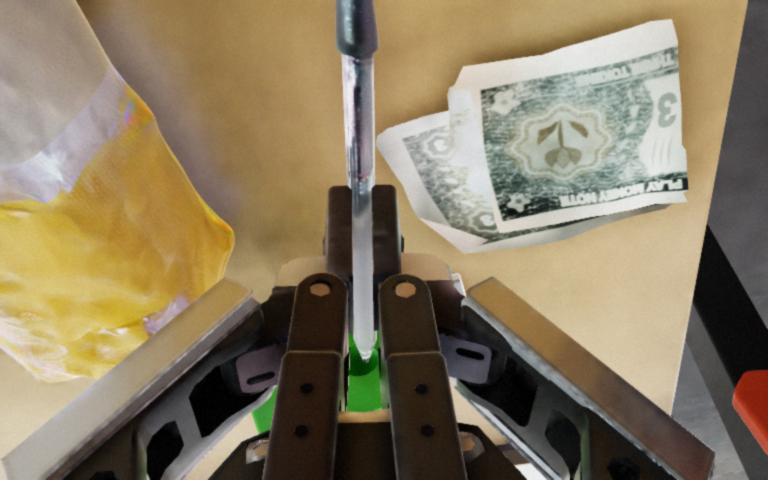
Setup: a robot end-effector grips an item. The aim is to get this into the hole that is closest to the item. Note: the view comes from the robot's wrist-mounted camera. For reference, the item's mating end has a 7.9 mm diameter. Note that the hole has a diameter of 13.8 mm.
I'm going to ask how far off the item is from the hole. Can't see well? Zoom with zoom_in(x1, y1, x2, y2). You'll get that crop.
zoom_in(310, 270, 450, 410)
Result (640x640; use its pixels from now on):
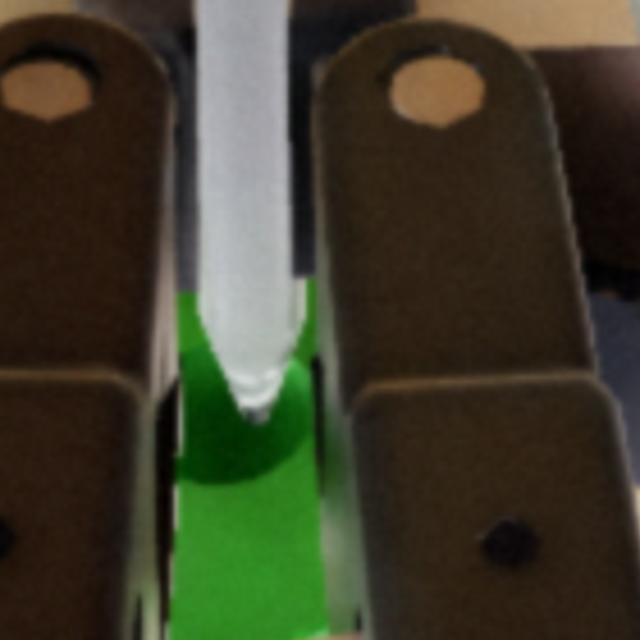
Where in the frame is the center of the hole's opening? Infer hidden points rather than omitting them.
(227, 410)
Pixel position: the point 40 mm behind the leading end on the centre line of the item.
(241, 35)
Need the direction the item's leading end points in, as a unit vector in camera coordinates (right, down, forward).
[0.01, 0.75, 0.66]
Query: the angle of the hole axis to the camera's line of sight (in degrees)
36 deg
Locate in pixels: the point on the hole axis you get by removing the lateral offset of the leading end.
(222, 389)
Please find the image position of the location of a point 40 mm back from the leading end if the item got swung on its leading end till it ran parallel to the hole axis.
(168, 72)
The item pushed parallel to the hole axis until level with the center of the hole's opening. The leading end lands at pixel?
(261, 434)
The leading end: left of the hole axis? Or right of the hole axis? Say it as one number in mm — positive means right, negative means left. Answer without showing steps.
2.0
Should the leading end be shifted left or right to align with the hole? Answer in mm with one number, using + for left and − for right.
2.0
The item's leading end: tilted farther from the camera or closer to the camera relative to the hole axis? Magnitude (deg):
closer, 3 deg
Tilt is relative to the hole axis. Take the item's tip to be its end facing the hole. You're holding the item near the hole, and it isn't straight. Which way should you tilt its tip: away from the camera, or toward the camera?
away
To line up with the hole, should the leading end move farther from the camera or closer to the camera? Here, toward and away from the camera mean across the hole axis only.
farther
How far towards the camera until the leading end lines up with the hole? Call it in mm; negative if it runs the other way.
-3.0
